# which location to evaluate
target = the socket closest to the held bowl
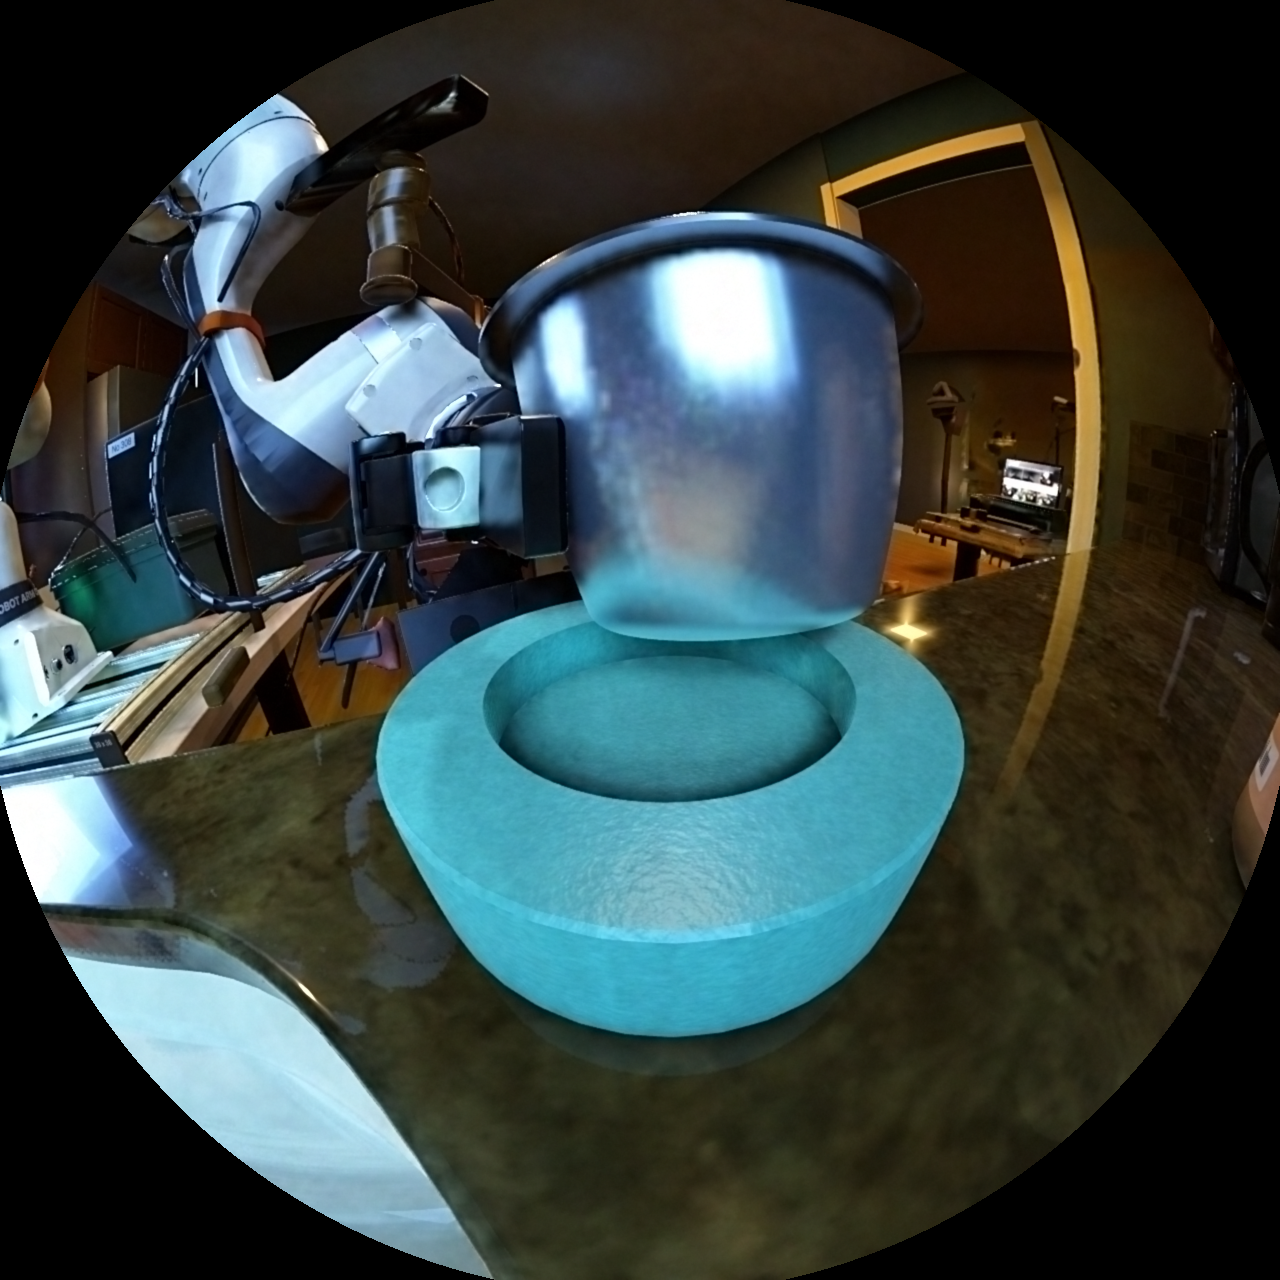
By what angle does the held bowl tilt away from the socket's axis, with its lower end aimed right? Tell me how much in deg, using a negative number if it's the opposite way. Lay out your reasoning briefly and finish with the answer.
Lower end at (734, 607)
50 mm back along its center line: (708, 373)
If it were straight, that would be at (731, 363)
The difference has a component of 22.0 px left
At about 5.0 px/mm, that's 22.0 / 5.0 = 4.4 mm
Its back end leans asin(4.4 / 50) = 5° that way, so its lower end points right
Answer: 5
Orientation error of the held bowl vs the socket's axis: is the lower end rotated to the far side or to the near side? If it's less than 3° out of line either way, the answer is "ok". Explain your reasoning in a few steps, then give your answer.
If it were straight, the held bowl would be seen about 71° from end-on
It's seen about 79° from end-on
Its back end leans 79 - 71 = 8° to the far side, so its lower end points to the near side
Answer: near side
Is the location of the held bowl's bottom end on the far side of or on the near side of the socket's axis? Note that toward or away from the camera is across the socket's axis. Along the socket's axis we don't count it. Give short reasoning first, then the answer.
Lower end at (734, 607), socket at (668, 673)
Gap along the axis ≈ 6.6 mm
Pushed straight in, it lands at (733, 636)
Its miss has a component of 37.4 px to the far side
Scale that way ≈ 2.12 px/mm
Offset = 37.4 / 2.12 = 17.6 mm
Answer: far side
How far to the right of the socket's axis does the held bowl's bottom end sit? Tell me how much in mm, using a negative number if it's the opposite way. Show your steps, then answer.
Lower end at (734, 607), socket at (668, 673)
Gap along the axis ≈ 6.6 mm
Pushed straight in, it lands at (733, 636)
Its miss has a component of 63.6 px right
Scale that way ≈ 5.03 px/mm
Offset = 63.6 / 5.03 = 12.6 mm
Answer: 12.6
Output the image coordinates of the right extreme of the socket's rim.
(849, 674)
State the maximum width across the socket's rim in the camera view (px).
374
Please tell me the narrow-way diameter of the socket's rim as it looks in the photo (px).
190
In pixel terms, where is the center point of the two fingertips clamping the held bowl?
(776, 483)
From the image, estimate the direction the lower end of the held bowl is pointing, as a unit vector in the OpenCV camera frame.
[0.11, 0.96, 0.24]
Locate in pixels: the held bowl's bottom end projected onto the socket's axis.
(668, 639)
